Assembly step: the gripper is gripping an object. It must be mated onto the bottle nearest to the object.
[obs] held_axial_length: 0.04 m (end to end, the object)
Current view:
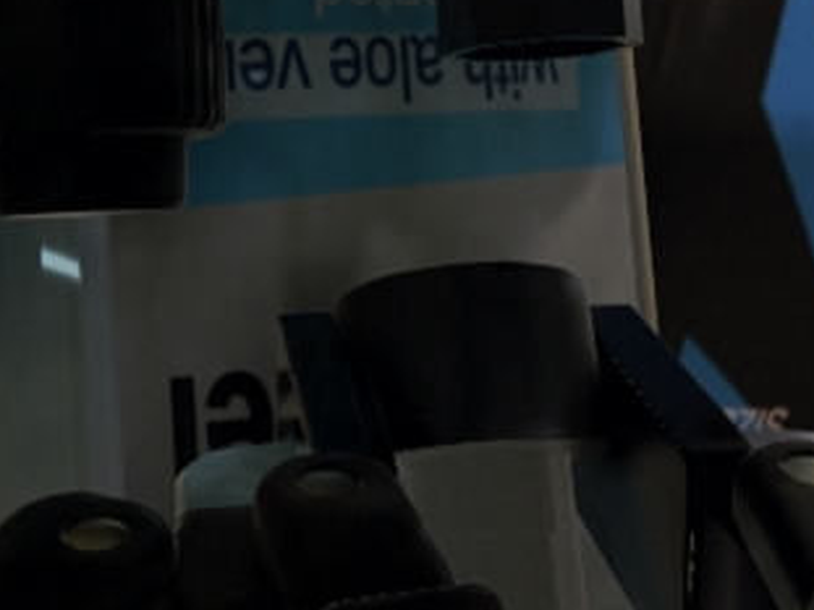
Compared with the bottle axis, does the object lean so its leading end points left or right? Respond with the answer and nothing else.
Left

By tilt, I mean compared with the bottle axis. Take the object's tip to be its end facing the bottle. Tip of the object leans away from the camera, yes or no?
Yes

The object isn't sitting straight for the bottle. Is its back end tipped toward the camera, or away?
Toward
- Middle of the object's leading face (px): [456, 293]
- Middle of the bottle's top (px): [540, 50]
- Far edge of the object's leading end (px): [464, 320]
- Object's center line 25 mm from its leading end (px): [487, 541]
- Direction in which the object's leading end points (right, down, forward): [-0.06, -0.93, 0.36]
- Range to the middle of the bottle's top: 16.5 cm
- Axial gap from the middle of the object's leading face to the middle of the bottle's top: 25 mm
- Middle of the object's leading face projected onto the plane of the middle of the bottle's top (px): [441, 57]
